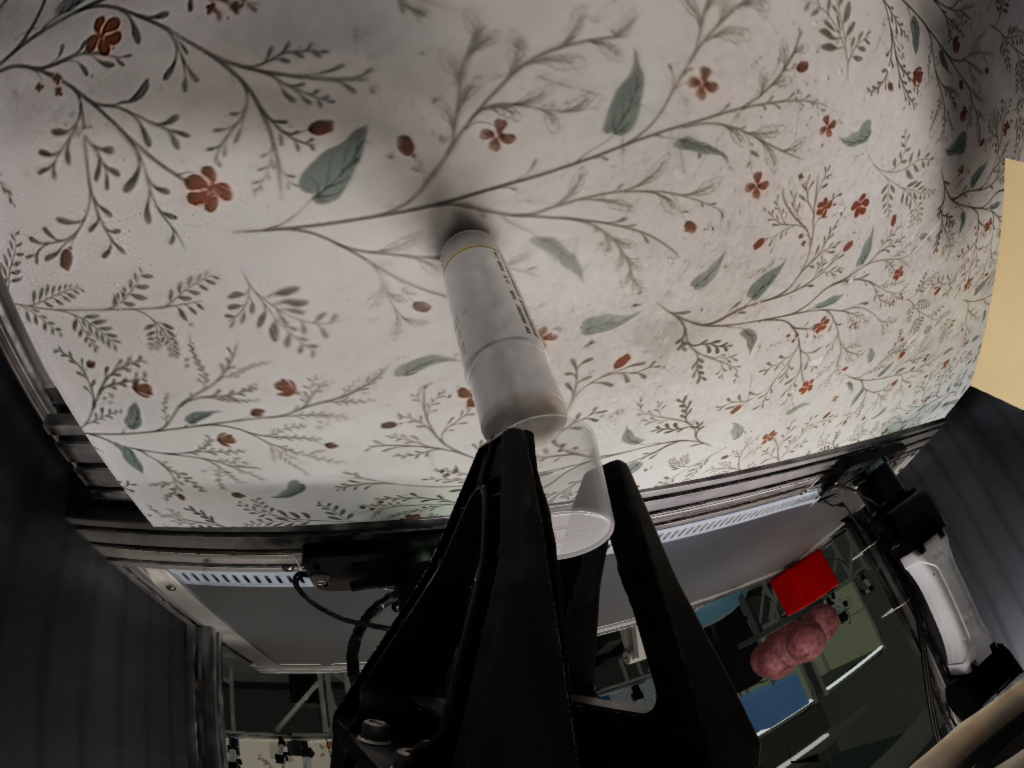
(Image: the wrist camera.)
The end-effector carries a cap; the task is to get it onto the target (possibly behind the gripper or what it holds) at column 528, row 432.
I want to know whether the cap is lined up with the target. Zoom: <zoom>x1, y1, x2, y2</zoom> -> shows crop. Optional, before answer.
<zoom>400, 350, 620, 570</zoom>
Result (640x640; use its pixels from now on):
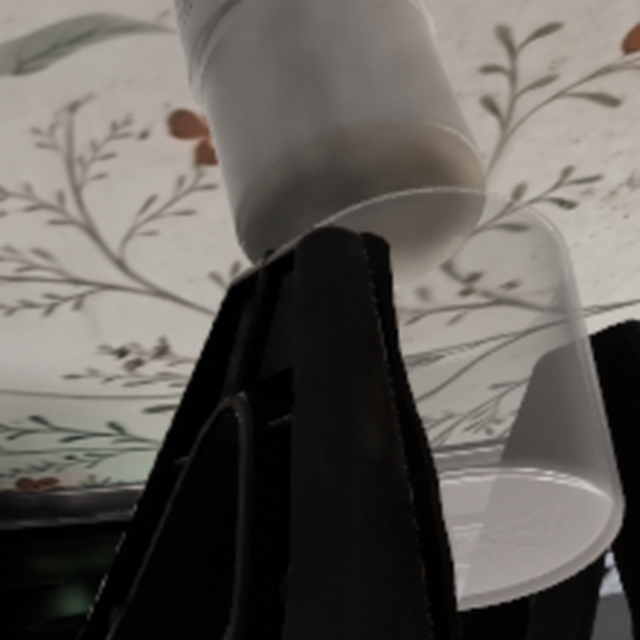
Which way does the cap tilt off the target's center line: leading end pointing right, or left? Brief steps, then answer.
Leading end at (422, 286)
20 mm back along its center line: (453, 489)
If it were straight, that would be at (491, 485)
The difference has a component of 37.1 px left
At about 12.91 px/mm, that's 37.1 / 12.91 = 2.9 mm
Its tail end leans asin(2.9 / 20) = 8° that way, so its leading end points right
So: Right
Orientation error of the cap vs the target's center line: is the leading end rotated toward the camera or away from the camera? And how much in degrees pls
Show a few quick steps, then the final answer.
If it were straight, the cap would be seen about 56° from end-on
It's seen about 53° from end-on
Its tail end leans 56 - 53 = 3° toward the camera, so its leading end points away from the camera
So: Away, 3°
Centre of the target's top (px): (374, 240)
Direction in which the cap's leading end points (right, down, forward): [-0.08, -0.70, 0.71]
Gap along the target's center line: 5.9 mm
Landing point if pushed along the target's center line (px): (404, 234)
